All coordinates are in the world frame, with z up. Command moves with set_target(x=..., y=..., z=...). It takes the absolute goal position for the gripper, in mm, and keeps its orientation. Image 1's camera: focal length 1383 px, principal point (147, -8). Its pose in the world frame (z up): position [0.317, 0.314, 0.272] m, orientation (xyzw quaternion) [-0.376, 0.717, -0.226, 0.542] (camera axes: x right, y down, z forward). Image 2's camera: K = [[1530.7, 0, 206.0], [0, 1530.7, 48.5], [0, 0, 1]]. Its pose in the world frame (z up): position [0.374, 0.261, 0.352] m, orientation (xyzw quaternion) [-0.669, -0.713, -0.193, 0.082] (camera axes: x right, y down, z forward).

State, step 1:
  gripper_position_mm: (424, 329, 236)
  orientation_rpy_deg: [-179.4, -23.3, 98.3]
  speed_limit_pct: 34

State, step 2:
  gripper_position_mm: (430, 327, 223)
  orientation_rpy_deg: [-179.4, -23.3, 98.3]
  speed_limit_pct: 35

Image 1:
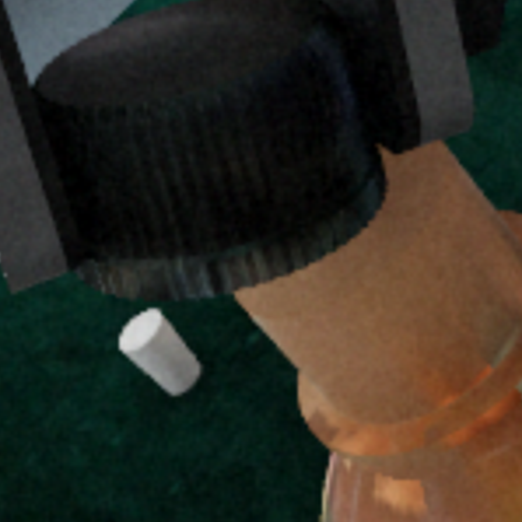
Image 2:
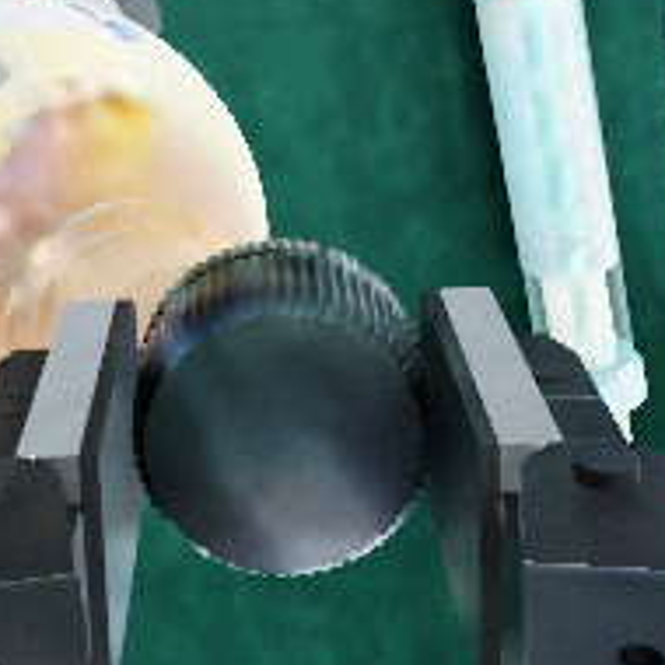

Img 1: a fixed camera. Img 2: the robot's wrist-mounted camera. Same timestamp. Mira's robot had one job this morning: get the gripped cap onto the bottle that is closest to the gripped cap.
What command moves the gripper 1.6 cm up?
set_target(x=430, y=327, z=239)

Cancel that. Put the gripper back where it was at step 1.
set_target(x=424, y=329, z=236)
